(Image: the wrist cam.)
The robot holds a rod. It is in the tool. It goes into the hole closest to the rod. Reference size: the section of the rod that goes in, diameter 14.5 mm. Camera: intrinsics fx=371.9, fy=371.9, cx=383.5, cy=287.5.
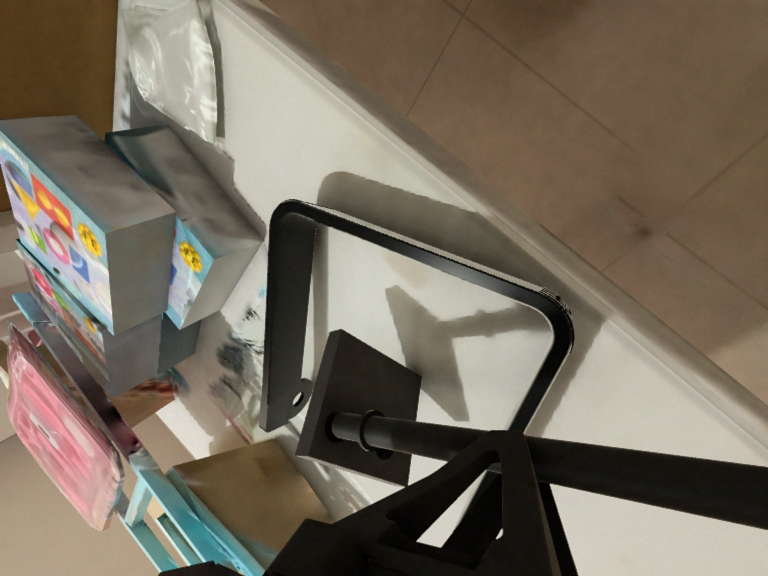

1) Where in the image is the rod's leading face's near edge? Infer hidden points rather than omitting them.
(331, 425)

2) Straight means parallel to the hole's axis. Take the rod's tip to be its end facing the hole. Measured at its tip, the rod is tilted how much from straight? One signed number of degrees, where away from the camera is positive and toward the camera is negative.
+2°

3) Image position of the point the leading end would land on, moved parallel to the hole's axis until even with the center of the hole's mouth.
(335, 425)

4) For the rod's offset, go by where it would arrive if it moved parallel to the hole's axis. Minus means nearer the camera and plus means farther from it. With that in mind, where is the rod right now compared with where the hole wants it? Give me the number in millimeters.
-1.4 mm

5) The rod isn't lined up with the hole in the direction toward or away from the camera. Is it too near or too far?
Too near

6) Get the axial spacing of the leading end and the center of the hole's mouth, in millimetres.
5.8 mm

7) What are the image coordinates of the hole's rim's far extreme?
(348, 426)

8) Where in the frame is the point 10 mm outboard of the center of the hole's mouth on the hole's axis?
(347, 426)

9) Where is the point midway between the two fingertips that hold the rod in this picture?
(516, 449)

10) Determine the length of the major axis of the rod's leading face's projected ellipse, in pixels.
26 px

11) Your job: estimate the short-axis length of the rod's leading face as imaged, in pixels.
19 px

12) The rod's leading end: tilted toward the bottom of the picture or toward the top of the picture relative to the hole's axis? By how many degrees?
Up, 7 deg

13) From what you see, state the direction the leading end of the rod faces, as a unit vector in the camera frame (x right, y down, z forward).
[-0.70, 0.15, 0.70]

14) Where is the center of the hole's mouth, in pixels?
(336, 426)

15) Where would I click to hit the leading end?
(341, 425)
